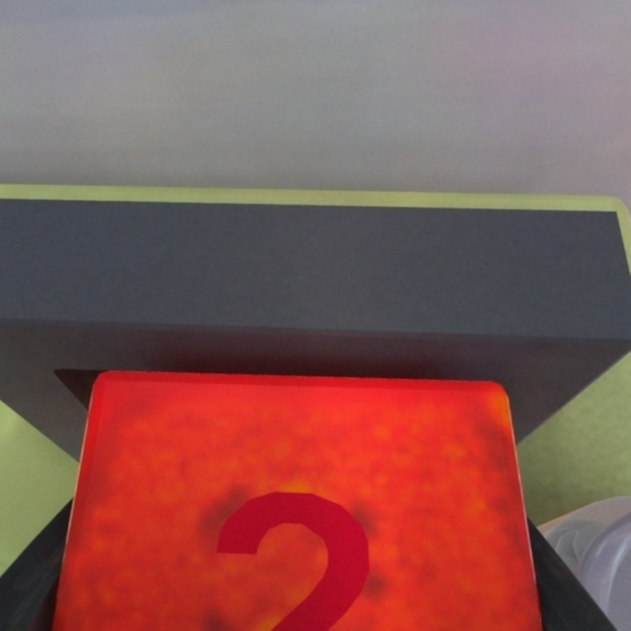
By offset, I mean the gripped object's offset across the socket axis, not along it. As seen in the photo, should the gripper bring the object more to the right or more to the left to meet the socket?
It should bring it more to the left.
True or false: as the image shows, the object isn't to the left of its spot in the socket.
True
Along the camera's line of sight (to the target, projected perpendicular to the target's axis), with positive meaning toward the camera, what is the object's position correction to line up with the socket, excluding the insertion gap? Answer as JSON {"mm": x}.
{"mm": -22.6}
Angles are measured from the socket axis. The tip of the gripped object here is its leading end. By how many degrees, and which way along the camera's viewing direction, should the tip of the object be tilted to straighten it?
4° toward the camera
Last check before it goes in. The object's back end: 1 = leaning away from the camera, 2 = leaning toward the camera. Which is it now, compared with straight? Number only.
2
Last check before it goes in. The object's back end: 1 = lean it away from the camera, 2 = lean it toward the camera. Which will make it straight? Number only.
1
